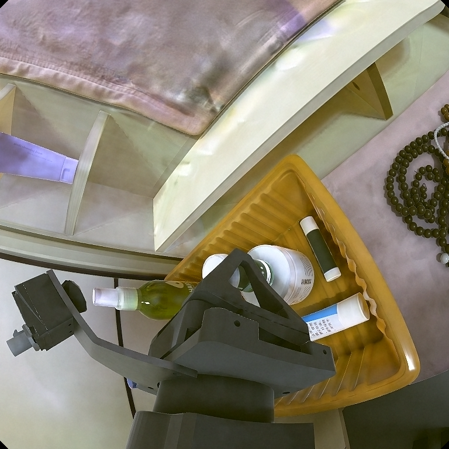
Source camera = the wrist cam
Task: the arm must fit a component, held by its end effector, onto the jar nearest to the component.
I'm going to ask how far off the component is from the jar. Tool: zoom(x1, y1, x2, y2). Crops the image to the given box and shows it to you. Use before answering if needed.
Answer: zoom(190, 220, 290, 320)
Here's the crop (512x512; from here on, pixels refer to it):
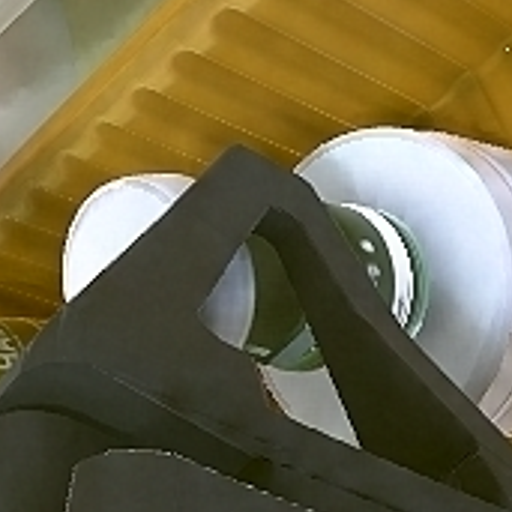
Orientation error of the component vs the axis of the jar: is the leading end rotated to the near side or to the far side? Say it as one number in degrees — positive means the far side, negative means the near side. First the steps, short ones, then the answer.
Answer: Leading end at (176,280)
10 mm back along its center line: (125,286)
If it were straight, that would be at (124,276)
The difference has a component of 2.0 px to the near side
At about 4.41 px/mm, that's 2.0 / 4.41 = 0.5 mm
Its back end leans asin(0.5 / 10) = 3° that way, so its leading end points to the far side
Answer: 3
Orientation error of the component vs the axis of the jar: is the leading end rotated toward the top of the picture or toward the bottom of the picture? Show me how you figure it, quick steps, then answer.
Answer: Leading end at (176,280)
10 mm back along its center line: (125,286)
If it were straight, that would be at (124,276)
The difference has a component of 9.4 px toward the bottom of the picture
At about 6.96 px/mm, that's 9.4 / 6.96 = 1.4 mm
Its back end leans asin(1.4 / 10) = 8° that way, so its leading end points toward the top of the picture
Answer: up
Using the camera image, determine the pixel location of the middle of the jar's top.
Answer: (253,284)
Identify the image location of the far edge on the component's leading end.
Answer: (106,275)
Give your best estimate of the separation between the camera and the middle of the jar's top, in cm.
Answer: 17.8 cm
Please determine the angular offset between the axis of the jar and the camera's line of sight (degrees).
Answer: 44 degrees
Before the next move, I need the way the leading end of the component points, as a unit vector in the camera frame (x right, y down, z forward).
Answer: [0.72, 0.07, 0.69]
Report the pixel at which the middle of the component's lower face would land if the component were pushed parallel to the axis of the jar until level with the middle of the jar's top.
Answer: (261,285)
